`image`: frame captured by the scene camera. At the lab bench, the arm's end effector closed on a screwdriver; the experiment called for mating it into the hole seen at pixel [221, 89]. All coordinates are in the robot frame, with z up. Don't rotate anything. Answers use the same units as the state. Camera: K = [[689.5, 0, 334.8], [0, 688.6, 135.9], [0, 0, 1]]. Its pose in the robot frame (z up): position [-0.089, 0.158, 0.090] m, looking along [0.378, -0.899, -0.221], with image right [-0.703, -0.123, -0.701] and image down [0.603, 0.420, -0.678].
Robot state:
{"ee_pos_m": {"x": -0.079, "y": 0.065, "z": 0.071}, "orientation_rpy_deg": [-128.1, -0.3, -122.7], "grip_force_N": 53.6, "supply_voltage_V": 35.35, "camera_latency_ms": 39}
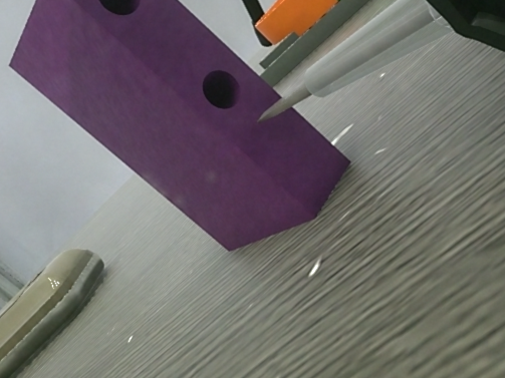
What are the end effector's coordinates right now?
{"x": -0.079, "y": 0.065, "z": 0.071}

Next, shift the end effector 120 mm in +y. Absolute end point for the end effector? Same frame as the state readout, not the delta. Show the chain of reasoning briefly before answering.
Now at {"x": -0.079, "y": 0.065, "z": 0.071}
Move by {"x": 0.000, "y": 0.120, "z": 0.000}
x: -0.079 + 0.000 = -0.079
y: 0.065 + 0.120 = 0.185
z: 0.071 + 0.000 = 0.071
=> {"x": -0.079, "y": 0.185, "z": 0.071}

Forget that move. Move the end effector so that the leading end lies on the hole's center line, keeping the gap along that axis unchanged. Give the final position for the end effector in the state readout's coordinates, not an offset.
{"x": -0.079, "y": 0.065, "z": 0.081}
